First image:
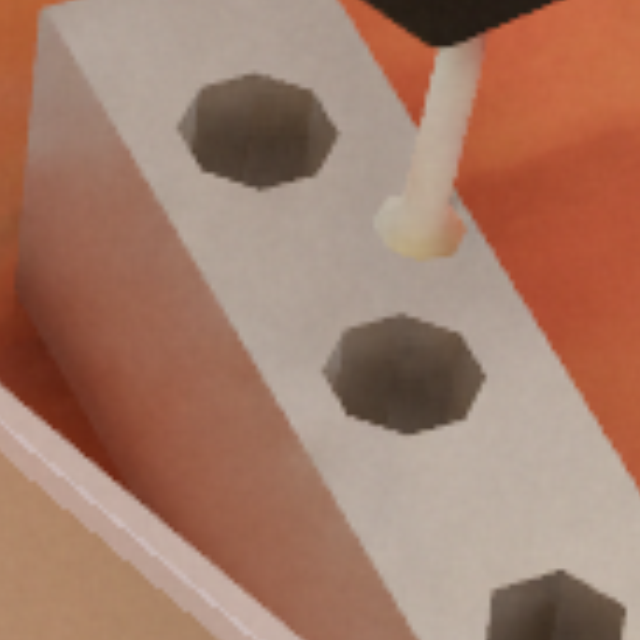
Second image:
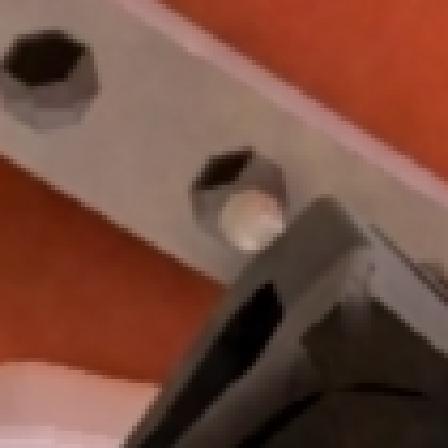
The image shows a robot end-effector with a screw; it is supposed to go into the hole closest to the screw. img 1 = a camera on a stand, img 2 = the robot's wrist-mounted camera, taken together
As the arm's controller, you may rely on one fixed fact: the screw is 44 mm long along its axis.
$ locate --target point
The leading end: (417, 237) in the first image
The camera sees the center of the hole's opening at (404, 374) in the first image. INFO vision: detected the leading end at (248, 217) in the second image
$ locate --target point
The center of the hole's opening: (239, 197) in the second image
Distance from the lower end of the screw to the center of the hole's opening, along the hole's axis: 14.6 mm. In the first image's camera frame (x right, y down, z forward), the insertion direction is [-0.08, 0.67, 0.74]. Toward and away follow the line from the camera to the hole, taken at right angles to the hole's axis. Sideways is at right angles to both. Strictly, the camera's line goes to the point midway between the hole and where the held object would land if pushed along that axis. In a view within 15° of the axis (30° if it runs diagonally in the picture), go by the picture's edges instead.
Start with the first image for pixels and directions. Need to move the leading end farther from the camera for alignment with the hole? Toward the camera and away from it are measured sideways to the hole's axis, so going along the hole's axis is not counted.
no
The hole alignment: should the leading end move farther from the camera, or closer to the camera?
closer
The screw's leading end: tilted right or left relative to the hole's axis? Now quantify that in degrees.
left, 5 deg
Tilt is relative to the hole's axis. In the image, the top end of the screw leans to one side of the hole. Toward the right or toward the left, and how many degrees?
Toward the right, 5°
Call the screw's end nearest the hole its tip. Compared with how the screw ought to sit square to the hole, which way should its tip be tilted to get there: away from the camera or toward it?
Away from the camera
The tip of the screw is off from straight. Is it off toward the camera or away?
toward
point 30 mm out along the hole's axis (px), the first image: (435, 135)
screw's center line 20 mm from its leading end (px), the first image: (459, 62)
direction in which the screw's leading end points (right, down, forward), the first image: [-0.17, 0.73, 0.66]
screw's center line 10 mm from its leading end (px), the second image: (266, 233)
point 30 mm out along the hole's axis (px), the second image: (286, 275)
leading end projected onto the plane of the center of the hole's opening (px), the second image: (228, 183)
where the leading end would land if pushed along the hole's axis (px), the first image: (402, 352)
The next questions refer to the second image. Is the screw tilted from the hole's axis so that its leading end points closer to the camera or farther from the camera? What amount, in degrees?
farther, 6 deg
